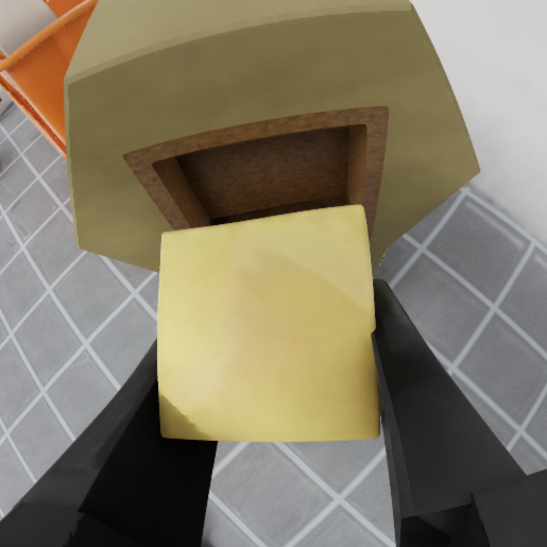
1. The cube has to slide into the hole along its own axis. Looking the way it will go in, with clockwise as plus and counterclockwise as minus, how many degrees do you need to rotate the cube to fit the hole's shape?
+7°

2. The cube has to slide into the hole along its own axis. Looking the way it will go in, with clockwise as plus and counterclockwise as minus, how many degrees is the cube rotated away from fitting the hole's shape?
-7°

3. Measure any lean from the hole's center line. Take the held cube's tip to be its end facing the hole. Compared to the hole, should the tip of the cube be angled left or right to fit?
Left.

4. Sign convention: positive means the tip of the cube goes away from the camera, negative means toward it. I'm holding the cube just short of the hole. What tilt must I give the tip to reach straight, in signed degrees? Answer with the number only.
8

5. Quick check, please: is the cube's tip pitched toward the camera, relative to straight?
Yes
